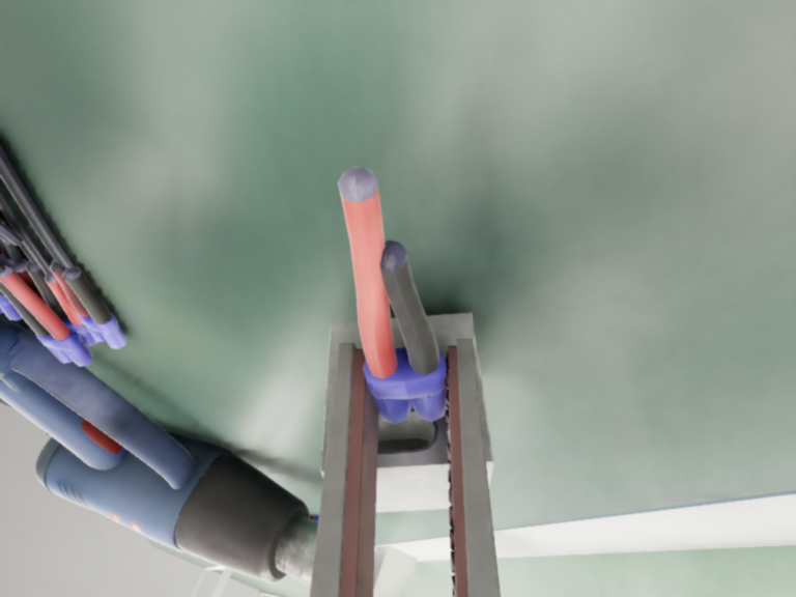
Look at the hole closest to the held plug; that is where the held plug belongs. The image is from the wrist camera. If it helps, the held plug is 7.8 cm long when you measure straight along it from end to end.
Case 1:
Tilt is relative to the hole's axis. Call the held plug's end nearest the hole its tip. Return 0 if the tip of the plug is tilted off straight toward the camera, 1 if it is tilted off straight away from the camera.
1
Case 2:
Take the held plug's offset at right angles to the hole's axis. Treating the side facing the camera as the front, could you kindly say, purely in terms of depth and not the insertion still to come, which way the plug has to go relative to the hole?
Toward the front
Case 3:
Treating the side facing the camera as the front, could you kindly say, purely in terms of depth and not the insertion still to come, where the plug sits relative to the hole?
Behind it
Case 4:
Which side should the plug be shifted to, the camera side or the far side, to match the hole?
The camera side, 4.9 mm.
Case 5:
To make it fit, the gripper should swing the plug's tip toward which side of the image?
Left
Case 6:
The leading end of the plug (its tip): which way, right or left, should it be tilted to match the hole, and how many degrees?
Left, 1.7°
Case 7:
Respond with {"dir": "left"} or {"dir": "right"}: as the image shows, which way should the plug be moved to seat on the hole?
{"dir": "left"}
